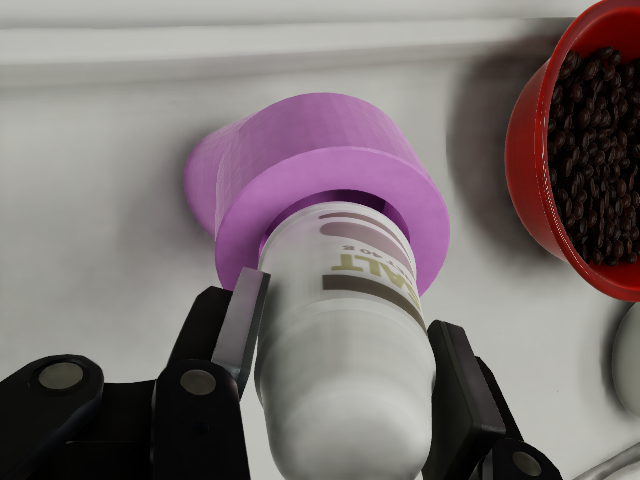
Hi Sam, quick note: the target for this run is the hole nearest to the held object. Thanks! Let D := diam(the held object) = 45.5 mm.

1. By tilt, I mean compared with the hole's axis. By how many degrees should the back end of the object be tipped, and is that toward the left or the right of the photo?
4.1°, toward the right.

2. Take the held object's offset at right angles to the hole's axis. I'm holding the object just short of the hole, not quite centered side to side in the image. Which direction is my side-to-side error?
Leftward.

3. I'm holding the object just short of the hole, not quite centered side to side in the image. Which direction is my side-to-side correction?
Rightward.

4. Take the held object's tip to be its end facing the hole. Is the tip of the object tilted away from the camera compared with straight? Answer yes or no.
yes

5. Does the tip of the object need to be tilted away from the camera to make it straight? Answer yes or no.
no
